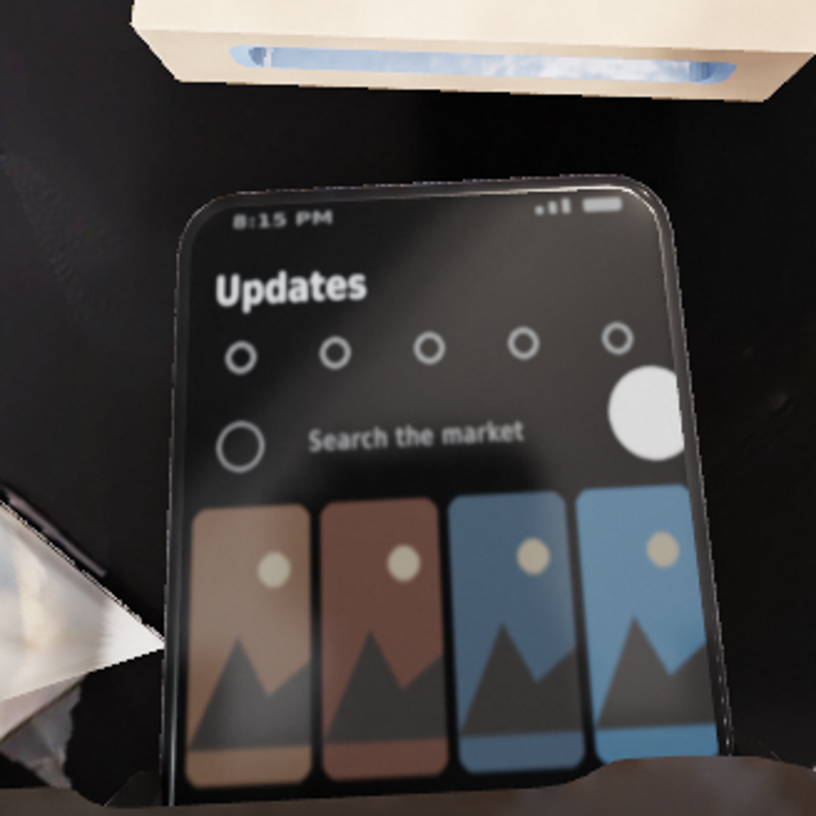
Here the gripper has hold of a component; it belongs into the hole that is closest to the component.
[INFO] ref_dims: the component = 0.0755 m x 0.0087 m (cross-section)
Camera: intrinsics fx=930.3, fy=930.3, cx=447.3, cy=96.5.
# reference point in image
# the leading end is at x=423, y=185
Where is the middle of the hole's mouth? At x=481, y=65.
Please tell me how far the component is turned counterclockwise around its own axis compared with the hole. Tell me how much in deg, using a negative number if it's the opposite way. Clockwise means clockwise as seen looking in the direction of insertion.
1
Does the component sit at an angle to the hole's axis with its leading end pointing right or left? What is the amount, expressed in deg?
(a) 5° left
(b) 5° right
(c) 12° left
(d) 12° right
a
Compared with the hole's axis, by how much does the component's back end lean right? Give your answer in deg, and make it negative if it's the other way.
5
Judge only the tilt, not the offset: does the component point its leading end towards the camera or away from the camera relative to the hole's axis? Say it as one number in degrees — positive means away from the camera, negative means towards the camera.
-1
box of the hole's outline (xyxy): [244, 46, 721, 82]
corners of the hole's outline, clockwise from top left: x=244, y=46, x=721, y=62, x=705, y=82, x=256, y=67
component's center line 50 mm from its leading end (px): x=438, y=532
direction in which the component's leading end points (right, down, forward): [-0.05, -0.96, 0.29]
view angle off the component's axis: 79°
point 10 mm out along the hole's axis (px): x=479, y=122
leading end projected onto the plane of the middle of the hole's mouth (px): x=429, y=59
